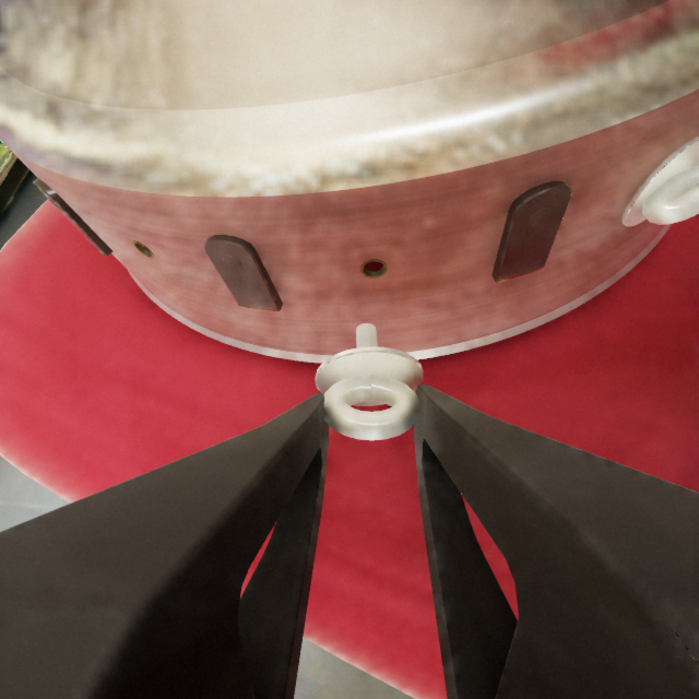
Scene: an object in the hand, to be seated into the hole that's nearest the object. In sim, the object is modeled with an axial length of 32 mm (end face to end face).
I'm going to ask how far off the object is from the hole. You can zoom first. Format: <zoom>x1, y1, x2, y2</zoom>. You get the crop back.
<zoom>250, 230, 510, 490</zoom>
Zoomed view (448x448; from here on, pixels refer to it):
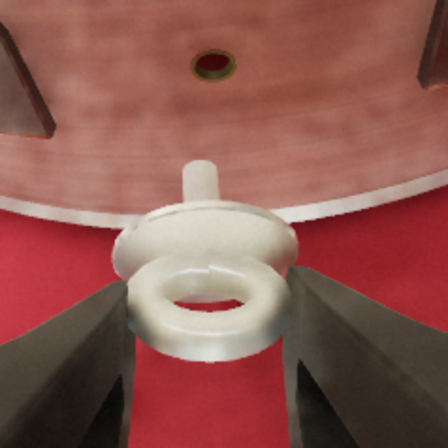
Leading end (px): (199, 170)
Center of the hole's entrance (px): (213, 67)
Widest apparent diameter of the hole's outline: 36 px
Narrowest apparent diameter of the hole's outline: 24 px
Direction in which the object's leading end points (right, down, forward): [-0.02, -0.82, 0.57]
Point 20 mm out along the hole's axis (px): (218, 165)

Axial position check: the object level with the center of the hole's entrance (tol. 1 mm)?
No
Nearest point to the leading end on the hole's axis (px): (218, 161)
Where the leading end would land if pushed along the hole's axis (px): (196, 78)

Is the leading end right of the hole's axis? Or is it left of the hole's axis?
Left

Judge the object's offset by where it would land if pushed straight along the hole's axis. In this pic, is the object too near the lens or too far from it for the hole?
Too far

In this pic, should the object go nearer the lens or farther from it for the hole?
Nearer

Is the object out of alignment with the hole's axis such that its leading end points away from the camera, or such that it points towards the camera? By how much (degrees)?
Away, 5°

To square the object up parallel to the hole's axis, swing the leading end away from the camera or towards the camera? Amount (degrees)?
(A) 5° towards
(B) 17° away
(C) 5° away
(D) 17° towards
A
